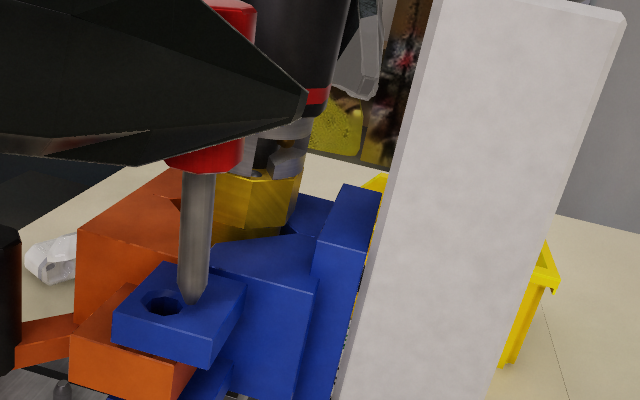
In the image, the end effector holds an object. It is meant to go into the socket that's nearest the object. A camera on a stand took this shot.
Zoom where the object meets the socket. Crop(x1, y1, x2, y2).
crop(60, 150, 260, 350)
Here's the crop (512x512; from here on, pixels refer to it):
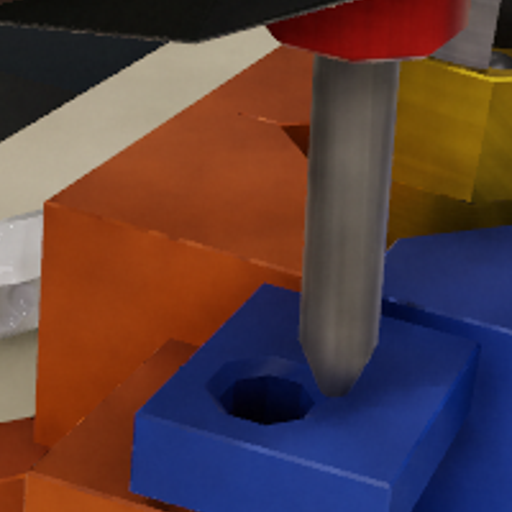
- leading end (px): [335, 390]
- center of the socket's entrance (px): [268, 389]
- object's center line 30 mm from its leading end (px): [356, 64]
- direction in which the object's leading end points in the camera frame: [-0.14, 0.90, 0.41]
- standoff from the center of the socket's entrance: 1.2 mm
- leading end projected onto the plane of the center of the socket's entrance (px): [333, 402]
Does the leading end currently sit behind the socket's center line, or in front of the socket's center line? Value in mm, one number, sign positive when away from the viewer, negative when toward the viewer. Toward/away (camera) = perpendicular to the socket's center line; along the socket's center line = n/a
-1.3
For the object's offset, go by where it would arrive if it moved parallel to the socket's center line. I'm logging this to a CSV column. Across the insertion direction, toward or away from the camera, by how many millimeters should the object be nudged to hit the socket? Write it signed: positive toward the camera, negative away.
-1.3
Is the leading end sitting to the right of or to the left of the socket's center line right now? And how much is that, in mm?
right, 5.5 mm
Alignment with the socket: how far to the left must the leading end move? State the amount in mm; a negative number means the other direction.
+5.5
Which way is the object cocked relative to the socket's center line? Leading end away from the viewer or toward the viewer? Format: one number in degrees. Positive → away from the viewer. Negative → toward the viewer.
+1
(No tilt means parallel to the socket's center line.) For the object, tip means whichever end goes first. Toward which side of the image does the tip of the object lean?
Right
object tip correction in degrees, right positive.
-3
